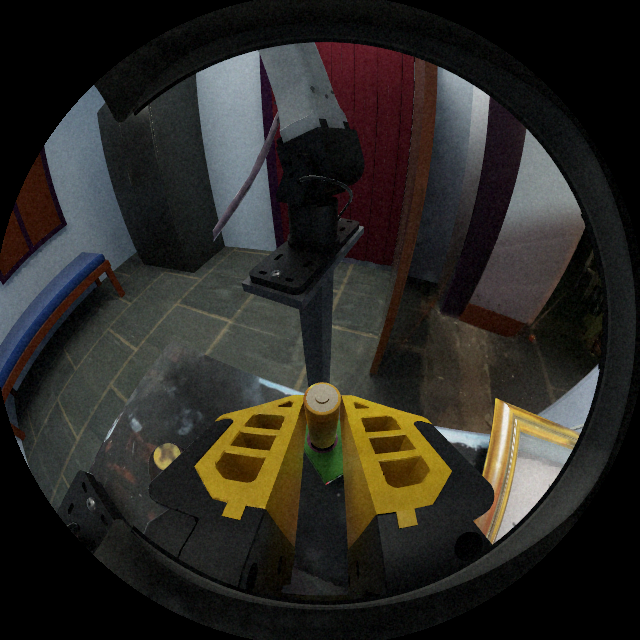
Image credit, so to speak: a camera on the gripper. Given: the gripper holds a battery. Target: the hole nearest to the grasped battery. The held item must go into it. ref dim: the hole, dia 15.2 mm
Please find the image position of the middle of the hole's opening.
(322, 438)
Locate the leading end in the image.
(322, 436)
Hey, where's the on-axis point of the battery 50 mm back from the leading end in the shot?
(322, 396)
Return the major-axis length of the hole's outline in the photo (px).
27 px
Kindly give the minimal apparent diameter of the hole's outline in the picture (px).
25 px
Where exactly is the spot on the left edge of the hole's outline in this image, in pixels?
(309, 438)
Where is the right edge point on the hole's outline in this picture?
(335, 438)
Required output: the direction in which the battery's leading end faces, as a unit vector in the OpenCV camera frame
[0.01, 0.73, 0.68]
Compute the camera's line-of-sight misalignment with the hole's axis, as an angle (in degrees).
13 degrees
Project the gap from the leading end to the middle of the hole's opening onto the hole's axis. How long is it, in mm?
Hard to tell from nearly end-on: probably 0 to 8 mm. A look from the side would settle it.
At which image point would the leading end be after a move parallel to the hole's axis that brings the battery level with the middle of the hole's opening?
(322, 438)
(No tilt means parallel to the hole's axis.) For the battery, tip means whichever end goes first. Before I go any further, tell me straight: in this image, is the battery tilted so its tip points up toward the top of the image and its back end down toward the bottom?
No
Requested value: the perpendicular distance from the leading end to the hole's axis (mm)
0 mm
